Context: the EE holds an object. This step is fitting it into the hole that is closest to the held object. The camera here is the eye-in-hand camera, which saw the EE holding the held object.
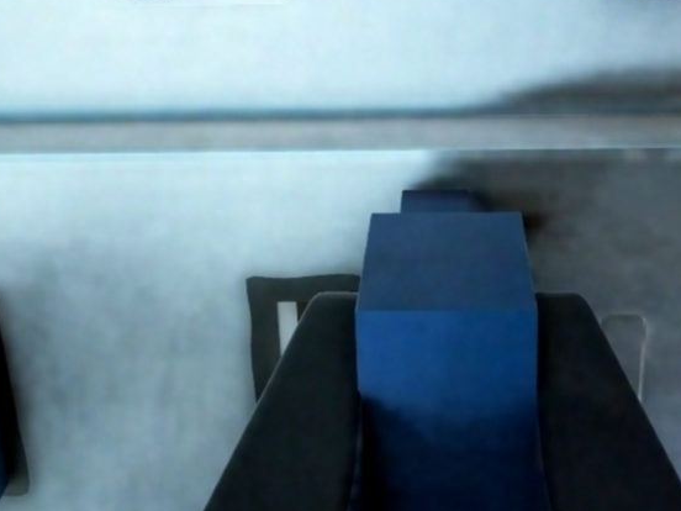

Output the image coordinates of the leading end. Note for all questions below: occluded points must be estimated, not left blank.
(447, 275)
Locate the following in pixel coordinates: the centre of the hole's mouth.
(335, 386)
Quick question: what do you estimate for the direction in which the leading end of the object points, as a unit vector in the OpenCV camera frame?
[0.02, -0.29, 0.96]
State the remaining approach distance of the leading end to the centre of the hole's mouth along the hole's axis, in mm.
1.4 mm
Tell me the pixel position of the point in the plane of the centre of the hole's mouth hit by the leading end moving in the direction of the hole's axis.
(447, 268)
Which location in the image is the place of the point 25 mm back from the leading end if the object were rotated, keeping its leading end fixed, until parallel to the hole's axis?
(449, 458)
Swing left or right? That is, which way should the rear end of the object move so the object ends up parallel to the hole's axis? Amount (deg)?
right, 1°
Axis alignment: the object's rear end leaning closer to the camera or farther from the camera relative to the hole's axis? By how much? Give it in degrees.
closer, 4°
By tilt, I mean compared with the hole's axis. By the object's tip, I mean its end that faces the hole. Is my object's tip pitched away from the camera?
Yes.
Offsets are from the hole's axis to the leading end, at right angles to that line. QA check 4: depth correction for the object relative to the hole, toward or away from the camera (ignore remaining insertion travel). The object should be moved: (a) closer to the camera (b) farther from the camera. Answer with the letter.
b
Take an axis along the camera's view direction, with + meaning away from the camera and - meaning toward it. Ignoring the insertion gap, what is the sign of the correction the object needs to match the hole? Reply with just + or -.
+
